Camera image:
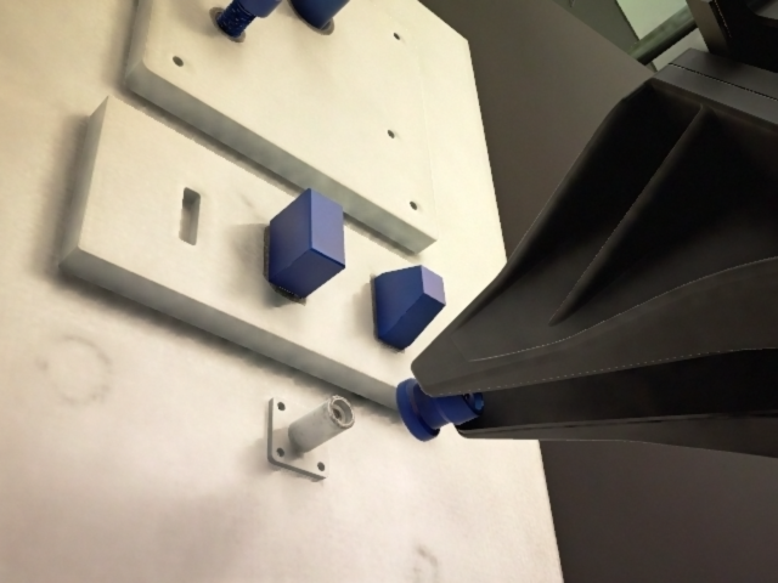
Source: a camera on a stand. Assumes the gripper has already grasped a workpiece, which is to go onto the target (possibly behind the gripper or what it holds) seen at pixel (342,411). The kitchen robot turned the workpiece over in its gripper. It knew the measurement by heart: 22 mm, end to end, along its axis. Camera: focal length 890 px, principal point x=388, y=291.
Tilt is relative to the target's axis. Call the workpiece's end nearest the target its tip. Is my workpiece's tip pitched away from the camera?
No.

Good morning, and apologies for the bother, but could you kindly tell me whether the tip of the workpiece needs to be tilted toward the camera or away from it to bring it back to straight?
Away

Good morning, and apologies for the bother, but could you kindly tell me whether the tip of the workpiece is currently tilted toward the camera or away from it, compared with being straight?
Toward

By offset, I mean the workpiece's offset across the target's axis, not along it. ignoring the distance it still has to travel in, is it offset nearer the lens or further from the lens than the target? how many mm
further from the lens, 0.7 mm

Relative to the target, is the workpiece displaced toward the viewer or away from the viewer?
Away from the viewer

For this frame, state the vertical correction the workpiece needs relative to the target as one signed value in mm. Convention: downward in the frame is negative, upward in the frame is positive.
+8.1 mm

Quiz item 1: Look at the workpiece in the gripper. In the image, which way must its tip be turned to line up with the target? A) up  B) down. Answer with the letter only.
B

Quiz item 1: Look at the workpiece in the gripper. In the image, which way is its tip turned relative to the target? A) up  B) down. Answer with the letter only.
A

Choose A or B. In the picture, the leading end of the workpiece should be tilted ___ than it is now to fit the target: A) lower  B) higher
A
